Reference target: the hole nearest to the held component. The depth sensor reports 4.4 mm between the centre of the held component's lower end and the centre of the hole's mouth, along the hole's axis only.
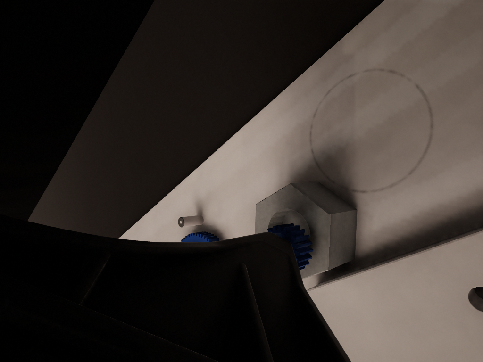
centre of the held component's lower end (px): [292, 246]
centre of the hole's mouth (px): [288, 234]
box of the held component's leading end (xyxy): [274, 223, 313, 270]
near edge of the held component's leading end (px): [312, 242]
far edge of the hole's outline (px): [268, 239]
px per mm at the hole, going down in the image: 2.0
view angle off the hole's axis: 36°
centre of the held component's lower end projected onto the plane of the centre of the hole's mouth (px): [298, 245]
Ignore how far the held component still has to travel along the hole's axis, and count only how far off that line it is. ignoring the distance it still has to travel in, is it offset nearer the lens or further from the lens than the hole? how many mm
nearer the lens, 4.0 mm
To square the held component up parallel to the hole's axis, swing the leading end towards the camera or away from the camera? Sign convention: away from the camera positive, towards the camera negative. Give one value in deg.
0
